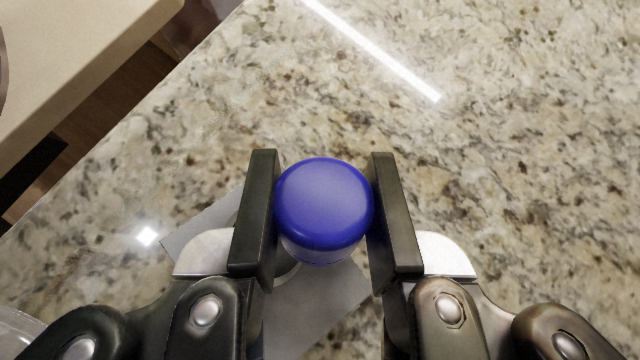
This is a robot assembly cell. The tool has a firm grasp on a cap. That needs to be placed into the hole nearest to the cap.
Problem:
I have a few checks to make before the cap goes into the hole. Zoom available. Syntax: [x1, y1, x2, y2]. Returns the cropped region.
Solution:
[140, 40, 460, 360]
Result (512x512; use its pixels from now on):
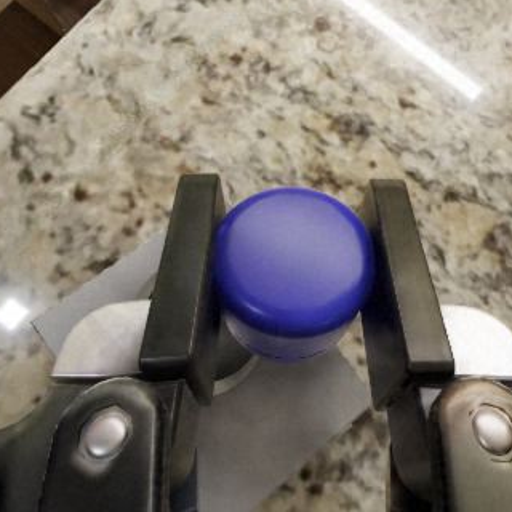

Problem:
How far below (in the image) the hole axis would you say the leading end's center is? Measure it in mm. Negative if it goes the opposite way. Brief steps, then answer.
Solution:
Leading end at (288, 294), hole at (198, 325)
Gap along the axis ≈ 8.3 mm
Pushed straight in, it lands at (284, 292)
Its miss has a component of 31.9 px toward the top of the picture
Scale that way ≈ 4.22 px/mm
Offset = 31.9 / 4.22 = 7.6 mm
Final answer: -7.6

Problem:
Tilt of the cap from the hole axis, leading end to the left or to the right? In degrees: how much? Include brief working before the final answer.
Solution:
Leading end at (288, 294)
20 mm back along its center line: (293, 251)
If it were straight, that would be at (300, 297)
The difference has a component of 5.3 px to the left
At about 5.65 px/mm, that's 5.3 / 5.65 = 0.9 mm
Its tail end leans asin(0.9 / 20) = 3° that way, so its leading end points to the right
Final answer: Right, 3°

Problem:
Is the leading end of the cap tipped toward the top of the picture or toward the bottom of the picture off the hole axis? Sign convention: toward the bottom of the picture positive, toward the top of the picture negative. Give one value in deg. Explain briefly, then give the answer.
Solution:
Leading end at (288, 294)
20 mm back along its center line: (293, 251)
If it were straight, that would be at (300, 297)
The difference has a component of 46.0 px toward the top of the picture
At about 5.74 px/mm, that's 46.0 / 5.74 = 8.0 mm
Its tail end leans asin(8.0 / 20) = 24° that way, so its leading end points toward the bottom of the picture
Final answer: +24

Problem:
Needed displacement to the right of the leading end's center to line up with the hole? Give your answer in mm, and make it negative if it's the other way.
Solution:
-20.6

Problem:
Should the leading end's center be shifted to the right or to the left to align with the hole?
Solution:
Left
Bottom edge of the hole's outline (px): (195, 398)
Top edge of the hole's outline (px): (200, 256)
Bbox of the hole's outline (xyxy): [127, 256, 267, 397]
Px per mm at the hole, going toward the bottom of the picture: 4.3
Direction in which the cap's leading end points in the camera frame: [-0.05, 0.54, 0.84]
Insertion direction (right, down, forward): [-0.10, 0.15, 0.98]
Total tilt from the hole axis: 24°
